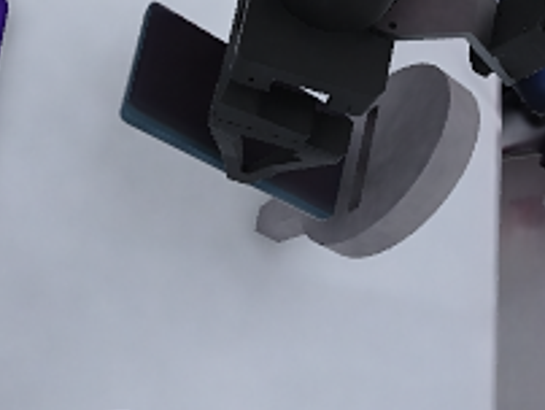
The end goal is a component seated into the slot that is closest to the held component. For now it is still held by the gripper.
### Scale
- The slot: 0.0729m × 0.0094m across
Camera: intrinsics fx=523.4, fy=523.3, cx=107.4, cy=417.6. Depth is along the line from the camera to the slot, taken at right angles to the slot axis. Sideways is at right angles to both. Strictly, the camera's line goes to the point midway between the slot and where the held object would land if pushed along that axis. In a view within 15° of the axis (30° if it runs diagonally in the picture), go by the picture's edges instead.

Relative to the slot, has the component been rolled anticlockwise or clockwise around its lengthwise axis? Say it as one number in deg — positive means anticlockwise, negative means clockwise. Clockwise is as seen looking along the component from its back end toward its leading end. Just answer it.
0
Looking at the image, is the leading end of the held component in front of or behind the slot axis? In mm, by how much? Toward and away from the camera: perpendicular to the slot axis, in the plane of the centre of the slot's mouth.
Hard to tell from this view: somewhere between 0.0 mm and 14.0 mm behind. A closer look or another angle would help.
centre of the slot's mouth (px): (363,158)
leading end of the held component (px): (340,171)
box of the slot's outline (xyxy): [348, 104, 378, 212]
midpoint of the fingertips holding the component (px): (250,124)
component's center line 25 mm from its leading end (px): (310,155)
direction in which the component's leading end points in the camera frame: [0.91, 0.25, 0.34]
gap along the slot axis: 6.3 mm
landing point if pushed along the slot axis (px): (346,175)
